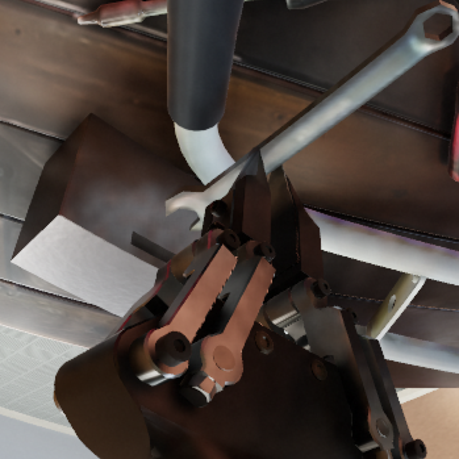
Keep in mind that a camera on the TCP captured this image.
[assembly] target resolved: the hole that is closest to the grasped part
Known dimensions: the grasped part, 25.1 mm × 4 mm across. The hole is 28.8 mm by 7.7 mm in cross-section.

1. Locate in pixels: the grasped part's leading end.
[177, 220]

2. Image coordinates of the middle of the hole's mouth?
[157, 251]

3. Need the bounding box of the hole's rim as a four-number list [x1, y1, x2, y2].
[130, 230, 181, 270]

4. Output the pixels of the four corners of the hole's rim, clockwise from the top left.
[132, 230], [181, 257], [180, 270], [130, 243]

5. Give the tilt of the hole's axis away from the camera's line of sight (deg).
49

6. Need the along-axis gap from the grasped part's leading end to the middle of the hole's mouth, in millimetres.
14.5

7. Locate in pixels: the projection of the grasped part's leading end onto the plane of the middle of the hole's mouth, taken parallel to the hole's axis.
[158, 235]

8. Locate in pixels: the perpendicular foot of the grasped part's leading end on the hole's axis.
[176, 236]

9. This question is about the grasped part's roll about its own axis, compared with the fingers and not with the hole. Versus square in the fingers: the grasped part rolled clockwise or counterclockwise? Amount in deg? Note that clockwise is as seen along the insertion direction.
0°

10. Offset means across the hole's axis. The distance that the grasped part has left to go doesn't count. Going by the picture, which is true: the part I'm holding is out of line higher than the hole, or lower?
higher

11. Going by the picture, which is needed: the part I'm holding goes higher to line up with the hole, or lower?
lower

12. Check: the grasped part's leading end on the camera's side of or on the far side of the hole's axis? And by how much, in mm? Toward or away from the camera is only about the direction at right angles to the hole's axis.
7.8 mm to the far side

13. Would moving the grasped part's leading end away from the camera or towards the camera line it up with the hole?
towards

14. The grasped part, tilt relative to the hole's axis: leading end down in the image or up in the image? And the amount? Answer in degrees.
2° up

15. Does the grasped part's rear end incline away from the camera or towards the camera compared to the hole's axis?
towards

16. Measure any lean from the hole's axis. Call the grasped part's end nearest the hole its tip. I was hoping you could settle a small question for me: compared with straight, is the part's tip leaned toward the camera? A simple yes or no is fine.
No

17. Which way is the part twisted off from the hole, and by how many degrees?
Clockwise, 7°

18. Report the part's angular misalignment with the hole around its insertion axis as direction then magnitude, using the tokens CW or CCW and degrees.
CW 7
